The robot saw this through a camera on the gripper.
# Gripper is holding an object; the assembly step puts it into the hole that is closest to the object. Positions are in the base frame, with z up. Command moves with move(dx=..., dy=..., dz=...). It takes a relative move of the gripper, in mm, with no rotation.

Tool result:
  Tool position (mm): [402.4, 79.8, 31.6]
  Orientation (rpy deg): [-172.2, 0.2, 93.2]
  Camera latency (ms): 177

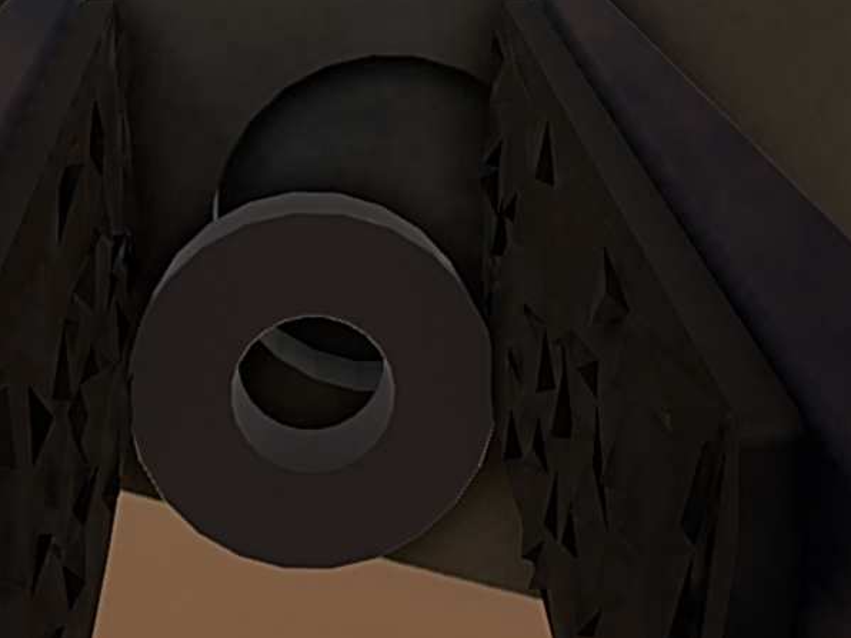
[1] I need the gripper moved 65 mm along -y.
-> move(dx=0.0, dy=-65.0, dz=0.0)
